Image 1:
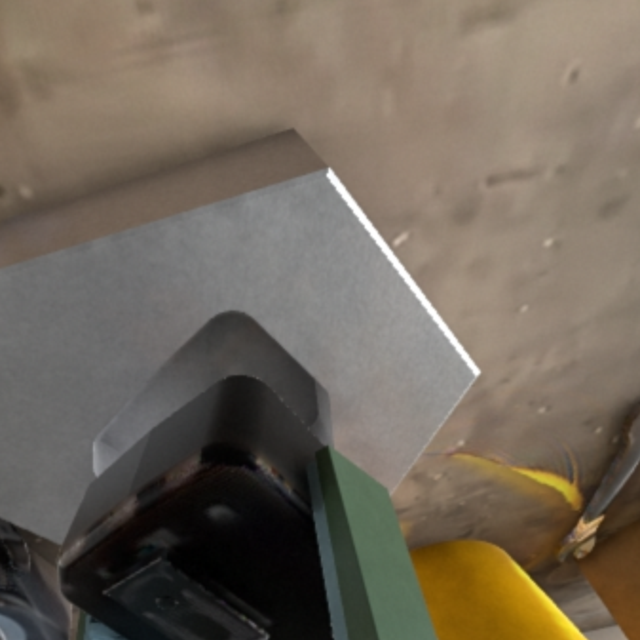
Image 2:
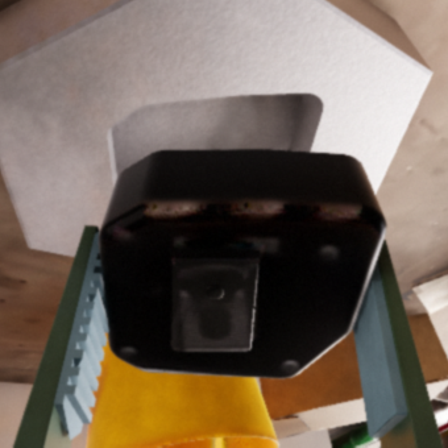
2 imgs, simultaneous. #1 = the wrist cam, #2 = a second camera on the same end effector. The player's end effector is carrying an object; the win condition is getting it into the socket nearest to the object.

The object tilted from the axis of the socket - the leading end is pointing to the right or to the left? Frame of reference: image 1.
Right
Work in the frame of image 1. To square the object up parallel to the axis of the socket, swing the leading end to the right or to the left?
Left
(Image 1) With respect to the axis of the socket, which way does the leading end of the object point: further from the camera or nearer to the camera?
Further
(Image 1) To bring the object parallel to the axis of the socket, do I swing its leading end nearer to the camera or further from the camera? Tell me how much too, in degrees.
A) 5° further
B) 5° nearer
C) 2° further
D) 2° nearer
B
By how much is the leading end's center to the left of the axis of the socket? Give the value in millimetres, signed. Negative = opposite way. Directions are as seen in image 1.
2
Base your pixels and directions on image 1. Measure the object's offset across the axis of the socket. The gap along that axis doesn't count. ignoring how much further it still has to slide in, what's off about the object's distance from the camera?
it's too close
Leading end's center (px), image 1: [228, 515]
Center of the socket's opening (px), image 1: [220, 444]
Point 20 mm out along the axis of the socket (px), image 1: [229, 488]
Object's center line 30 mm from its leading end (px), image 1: [212, 606]
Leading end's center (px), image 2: [233, 235]
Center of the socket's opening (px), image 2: [213, 169]
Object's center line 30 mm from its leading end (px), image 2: [233, 309]
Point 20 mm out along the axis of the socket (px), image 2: [221, 210]
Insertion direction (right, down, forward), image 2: [-0.17, -0.73, 0.67]
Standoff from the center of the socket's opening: 35 mm
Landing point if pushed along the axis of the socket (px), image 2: [218, 158]
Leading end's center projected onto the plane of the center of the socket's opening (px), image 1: [211, 433]
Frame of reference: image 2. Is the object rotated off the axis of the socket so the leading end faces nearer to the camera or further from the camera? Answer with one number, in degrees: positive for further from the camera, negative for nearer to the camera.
15
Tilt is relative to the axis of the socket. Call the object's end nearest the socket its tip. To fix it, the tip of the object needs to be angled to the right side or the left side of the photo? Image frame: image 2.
It needs to be angled to the left side.
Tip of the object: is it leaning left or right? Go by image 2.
Right.
